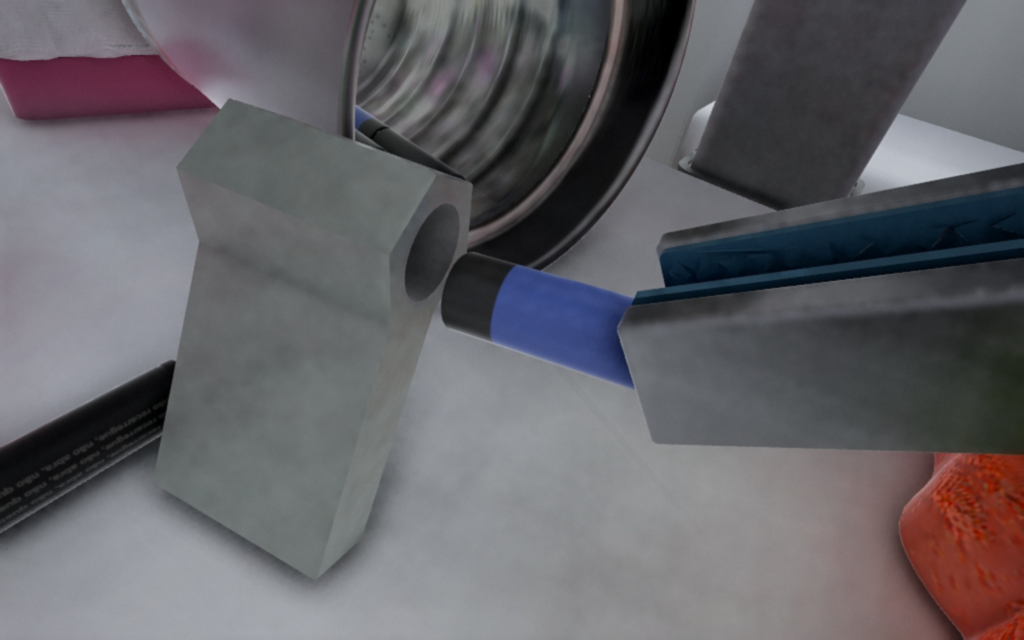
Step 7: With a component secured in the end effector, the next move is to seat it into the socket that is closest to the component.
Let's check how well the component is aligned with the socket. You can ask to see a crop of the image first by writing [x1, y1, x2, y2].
[390, 130, 690, 430]
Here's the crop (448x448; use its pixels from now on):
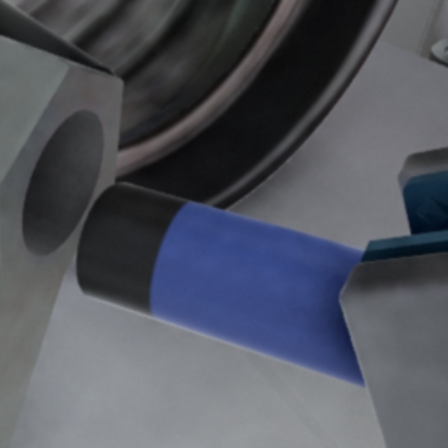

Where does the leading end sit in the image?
(93, 236)

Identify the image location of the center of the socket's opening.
(65, 184)

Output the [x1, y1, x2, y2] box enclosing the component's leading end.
[64, 180, 119, 290]

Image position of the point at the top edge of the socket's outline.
(94, 112)

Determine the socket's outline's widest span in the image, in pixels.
155 px

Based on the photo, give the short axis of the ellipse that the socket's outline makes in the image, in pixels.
64 px

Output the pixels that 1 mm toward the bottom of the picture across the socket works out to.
8.7

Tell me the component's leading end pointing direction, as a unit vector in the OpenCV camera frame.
[-0.91, -0.29, 0.28]

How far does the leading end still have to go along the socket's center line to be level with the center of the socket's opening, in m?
0.0040 m

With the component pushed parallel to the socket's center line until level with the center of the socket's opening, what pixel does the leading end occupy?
(64, 224)

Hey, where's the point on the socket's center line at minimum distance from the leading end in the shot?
(95, 196)

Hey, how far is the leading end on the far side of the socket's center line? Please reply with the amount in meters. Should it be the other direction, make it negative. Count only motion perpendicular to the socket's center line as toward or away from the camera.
0.0040

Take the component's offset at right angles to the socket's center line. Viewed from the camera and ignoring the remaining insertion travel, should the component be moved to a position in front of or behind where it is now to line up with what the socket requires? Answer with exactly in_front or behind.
in_front

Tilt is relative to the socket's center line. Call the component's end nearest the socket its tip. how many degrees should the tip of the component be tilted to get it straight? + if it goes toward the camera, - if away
+3°

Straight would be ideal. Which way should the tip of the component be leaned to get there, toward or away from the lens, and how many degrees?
Toward the lens, 3°

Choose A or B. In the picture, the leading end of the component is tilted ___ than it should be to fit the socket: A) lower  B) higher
A

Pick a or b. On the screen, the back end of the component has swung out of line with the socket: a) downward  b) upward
b
